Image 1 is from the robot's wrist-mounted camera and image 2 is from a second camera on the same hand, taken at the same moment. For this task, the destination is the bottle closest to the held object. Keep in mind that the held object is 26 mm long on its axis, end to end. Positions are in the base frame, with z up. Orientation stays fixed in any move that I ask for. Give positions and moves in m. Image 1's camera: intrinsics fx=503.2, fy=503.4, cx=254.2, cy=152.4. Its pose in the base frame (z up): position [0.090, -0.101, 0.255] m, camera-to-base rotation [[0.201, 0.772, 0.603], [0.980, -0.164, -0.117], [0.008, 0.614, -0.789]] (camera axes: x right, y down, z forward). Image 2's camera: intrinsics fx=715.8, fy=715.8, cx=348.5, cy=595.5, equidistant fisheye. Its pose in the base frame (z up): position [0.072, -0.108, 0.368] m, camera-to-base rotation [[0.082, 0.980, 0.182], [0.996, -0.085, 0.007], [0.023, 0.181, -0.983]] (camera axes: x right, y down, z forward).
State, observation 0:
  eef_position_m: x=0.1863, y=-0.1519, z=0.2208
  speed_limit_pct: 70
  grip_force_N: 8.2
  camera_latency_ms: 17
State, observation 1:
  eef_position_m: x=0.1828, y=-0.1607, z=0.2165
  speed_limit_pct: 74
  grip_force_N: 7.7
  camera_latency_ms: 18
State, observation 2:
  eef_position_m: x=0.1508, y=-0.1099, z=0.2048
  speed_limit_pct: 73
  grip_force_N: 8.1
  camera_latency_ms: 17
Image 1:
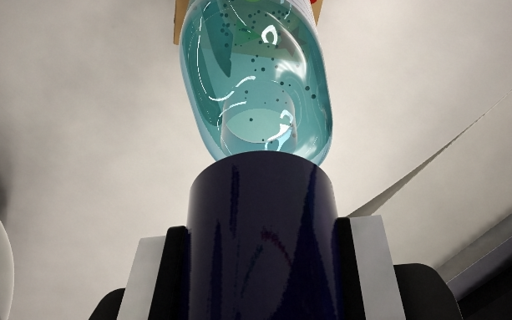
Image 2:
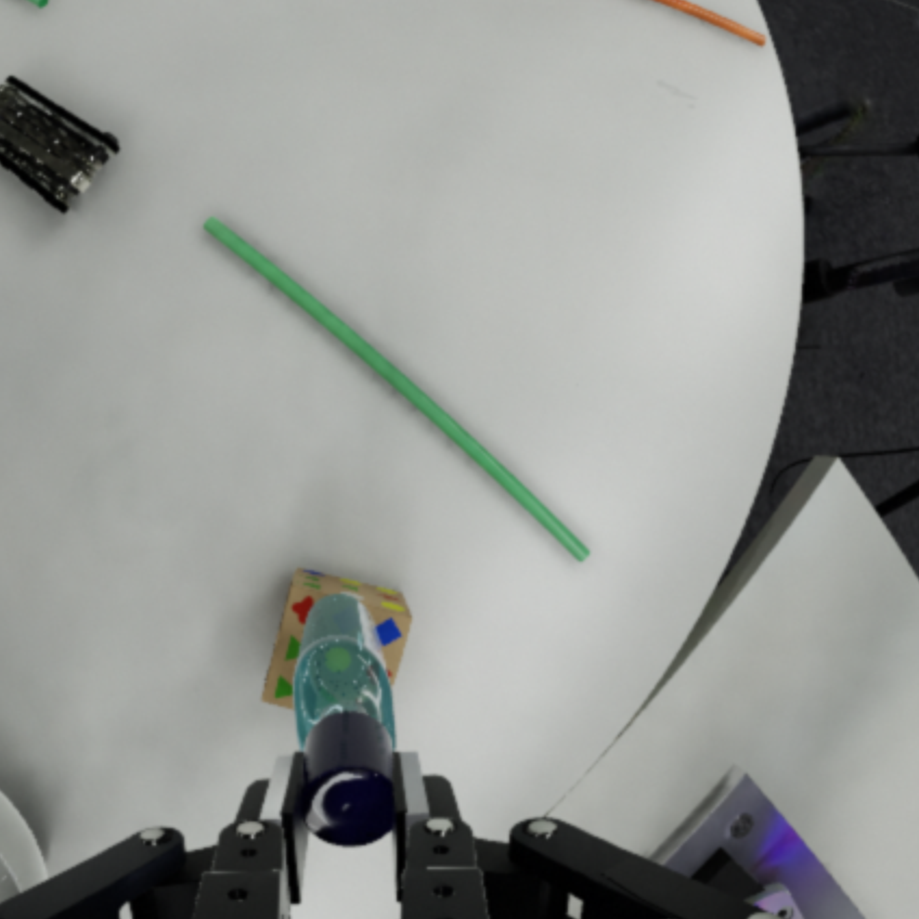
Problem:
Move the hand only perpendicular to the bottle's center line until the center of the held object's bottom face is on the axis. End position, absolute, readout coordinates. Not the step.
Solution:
x=0.1556, y=-0.1112, z=0.2048
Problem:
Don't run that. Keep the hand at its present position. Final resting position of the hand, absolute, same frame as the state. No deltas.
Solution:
x=0.1508, y=-0.1099, z=0.2048
